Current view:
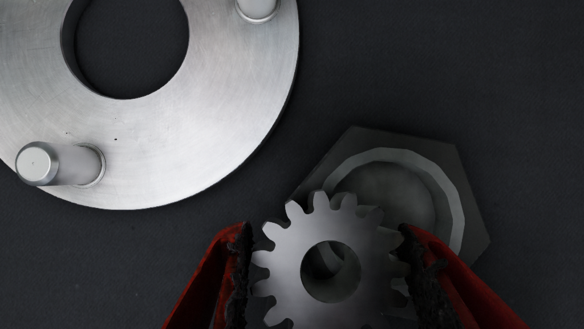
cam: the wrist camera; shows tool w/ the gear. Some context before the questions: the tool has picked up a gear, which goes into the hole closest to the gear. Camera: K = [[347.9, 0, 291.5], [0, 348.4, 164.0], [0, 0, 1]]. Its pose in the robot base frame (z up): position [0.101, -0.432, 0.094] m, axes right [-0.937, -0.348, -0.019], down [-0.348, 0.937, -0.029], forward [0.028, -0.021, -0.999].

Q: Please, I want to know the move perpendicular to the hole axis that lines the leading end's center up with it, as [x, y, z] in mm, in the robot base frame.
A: [-18.1, -17.9, 0.0]
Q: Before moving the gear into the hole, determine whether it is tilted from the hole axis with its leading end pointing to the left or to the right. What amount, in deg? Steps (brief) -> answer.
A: Leading end at (321, 255)
20 mm back along its center line: (328, 267)
If it were straight, that would be at (326, 273)
The difference has a component of 2.4 px to the right
At about 3.68 px/mm, that's 2.4 / 3.68 = 0.7 mm
Its back end leans asin(0.7 / 20) = 2° that way, so its leading end points to the left
Answer: Left, 2 degrees
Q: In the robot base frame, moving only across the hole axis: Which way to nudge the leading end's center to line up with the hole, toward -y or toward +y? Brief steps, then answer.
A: Move to the right ≈ 23.2 mm, along [-0.94, -0.35, 0.00]
Move toward the bottom of the picture ≈ -10.5 mm, along [-0.35, 0.94, 0.00]
y: 23.2 × -0.35 + -10.5 × 0.94 = -18.0 mm
Answer: -y
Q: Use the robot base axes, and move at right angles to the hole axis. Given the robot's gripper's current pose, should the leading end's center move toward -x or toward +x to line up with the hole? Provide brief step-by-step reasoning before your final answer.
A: Move to the right ≈ 23.2 mm, along [-0.94, -0.35, 0.00]
Move toward the bottom of the picture ≈ -10.5 mm, along [-0.35, 0.94, 0.00]
x: 23.2 × -0.94 + -10.5 × -0.35 = -18.1 mm
Answer: -x
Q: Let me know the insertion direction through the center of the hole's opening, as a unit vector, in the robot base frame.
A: [0.00, 0.00, -1.00]
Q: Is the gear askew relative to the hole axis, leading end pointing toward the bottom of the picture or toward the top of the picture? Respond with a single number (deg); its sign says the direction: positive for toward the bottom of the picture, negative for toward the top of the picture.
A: 4
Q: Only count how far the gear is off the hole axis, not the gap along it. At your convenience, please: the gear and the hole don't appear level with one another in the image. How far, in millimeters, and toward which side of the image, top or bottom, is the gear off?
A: Toward the bottom, 10.5 mm
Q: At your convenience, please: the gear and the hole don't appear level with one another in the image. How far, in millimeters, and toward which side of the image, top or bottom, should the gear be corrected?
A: Toward the top, 10.5 mm
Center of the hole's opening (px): (388, 222)
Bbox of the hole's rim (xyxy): [325, 159, 451, 286]
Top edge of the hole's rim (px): (387, 158)
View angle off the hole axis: 16 degrees
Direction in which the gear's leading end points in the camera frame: [-0.01, 0.10, 0.99]
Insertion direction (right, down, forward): [0.02, 0.03, 1.00]
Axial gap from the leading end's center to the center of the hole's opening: 4.1 mm
